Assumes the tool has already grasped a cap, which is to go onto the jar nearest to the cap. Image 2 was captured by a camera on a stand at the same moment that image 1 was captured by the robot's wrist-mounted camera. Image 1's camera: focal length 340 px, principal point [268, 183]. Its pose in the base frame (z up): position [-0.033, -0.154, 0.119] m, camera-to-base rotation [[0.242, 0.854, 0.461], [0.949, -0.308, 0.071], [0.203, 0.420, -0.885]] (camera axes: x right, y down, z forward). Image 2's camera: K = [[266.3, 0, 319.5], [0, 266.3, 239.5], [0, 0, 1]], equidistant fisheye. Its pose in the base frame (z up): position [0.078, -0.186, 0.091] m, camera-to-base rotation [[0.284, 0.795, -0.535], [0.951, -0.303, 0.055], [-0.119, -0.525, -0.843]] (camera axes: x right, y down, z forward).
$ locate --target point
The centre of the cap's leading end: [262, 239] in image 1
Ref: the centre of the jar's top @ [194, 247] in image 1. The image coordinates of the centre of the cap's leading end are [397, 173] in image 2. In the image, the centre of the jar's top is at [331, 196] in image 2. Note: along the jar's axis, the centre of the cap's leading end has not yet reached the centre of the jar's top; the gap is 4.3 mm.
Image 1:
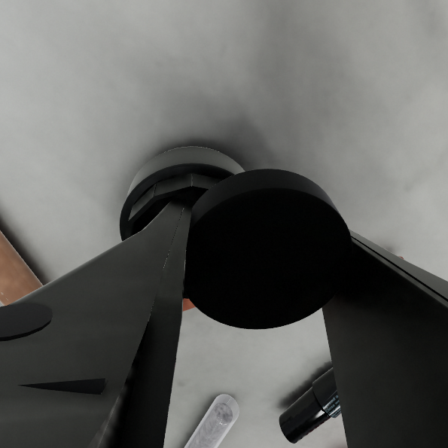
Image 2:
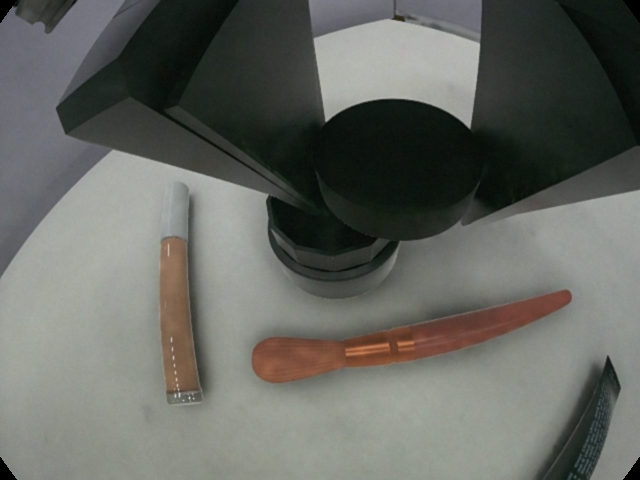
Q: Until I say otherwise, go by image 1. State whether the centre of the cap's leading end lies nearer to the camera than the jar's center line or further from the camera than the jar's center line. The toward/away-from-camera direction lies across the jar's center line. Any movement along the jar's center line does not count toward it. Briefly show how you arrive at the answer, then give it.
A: Image 1: leading end at [262, 239], jar at [194, 247]
Image 2: leading end at [397, 173], jar at [331, 196]
Let g be the gap along the axis, d the offset away from image 1's camera, and s the offset to the right in image 1
s ≈ 20.7 mm
In image 1 it looks -1.3 mm out along the axis: 0.58 g + 0.81 d - 0.14 s = -1.3
In image 2 it looks 4.6 mm out along the axis: 0.66 g - 0.75 d + 0.04 s = 4.6
Solving: g = 4.4 mm, d = -1.2 mm
Answer: nearer
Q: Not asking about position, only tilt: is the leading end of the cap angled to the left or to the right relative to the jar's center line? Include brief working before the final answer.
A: Leading end at [262, 239]
10 mm back along its center line: [267, 260]
If it were straight, that would be at [269, 260]
The difference has a component of 2.3 px to the left
At about 3.6 px/mm, that's 2.3 / 3.6 = 0.6 mm
Its rear end leans asin(0.6 / 10) = 3° that way, so its leading end points to the right
Answer: right
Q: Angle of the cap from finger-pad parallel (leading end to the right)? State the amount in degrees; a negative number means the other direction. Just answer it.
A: 0
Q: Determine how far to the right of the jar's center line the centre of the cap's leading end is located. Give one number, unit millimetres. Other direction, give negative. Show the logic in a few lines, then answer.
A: Leading end at [262, 239], jar at [194, 247]
Gap along the axis ≈ 4.3 mm
Pushed straight on, it lands at [260, 232]
Its miss has a component of 67.6 px to the right
Scale that way ≈ 3.26 px/mm
Offset = 67.6 / 3.26 = 20.7 mm
Answer: +20.7
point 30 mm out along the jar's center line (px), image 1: [195, 324]
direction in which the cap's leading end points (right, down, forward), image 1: [-0.14, -0.44, 0.89]
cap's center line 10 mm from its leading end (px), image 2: [398, 148]
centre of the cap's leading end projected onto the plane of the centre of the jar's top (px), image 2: [395, 183]
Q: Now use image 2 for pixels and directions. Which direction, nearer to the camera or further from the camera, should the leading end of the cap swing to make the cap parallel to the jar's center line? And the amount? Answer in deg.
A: 2° nearer
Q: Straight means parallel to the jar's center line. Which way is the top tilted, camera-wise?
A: Toward the camera.
